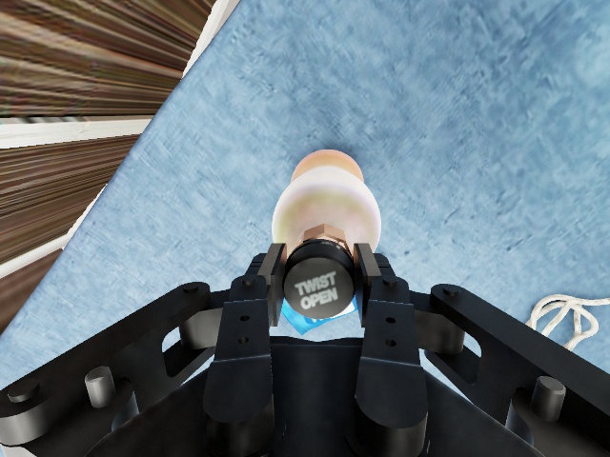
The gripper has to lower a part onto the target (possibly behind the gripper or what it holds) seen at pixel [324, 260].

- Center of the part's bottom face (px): [320, 271]
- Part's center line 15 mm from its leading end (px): [319, 287]
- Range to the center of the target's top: 15.5 cm
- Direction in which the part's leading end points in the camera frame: [0.06, -0.32, 0.95]
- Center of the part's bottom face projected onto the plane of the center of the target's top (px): [320, 269]
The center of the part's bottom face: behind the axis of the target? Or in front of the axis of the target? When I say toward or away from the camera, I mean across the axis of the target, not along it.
Behind
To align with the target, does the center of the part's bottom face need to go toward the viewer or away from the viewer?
Toward
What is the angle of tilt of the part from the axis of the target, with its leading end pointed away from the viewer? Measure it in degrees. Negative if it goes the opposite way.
+1
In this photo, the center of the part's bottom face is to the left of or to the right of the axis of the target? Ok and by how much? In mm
Left, 2.1 mm
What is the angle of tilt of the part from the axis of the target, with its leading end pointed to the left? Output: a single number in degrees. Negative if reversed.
0
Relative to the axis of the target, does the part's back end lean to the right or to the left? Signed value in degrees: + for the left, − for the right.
0
